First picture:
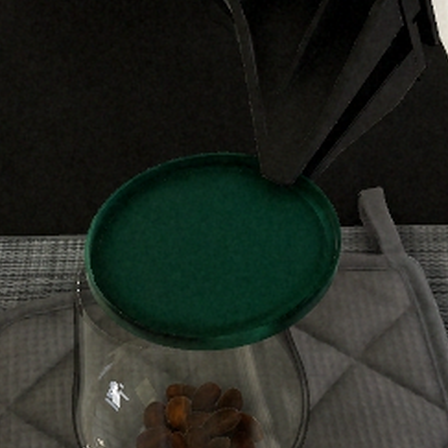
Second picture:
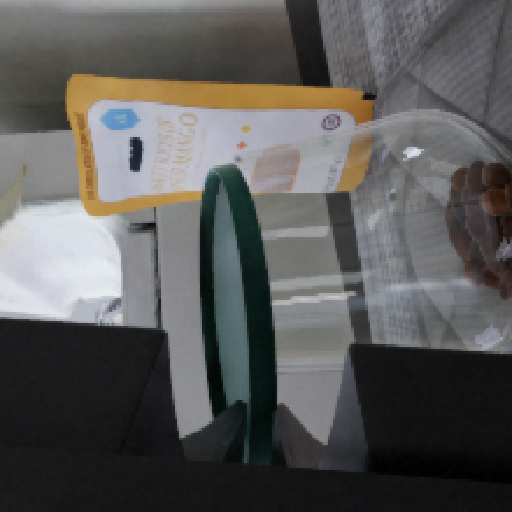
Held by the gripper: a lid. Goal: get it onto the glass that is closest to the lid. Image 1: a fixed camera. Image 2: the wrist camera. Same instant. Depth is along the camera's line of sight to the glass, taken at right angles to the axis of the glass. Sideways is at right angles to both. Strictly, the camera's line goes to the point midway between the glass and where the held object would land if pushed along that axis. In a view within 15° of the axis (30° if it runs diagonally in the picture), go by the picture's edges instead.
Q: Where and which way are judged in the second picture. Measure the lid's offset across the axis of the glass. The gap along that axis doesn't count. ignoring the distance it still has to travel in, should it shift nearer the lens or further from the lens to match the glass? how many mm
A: further from the lens, 6.0 mm
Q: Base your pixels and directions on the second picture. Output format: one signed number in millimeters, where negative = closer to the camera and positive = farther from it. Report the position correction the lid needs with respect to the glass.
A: 6.0
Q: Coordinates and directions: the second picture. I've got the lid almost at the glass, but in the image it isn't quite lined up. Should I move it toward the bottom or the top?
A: top
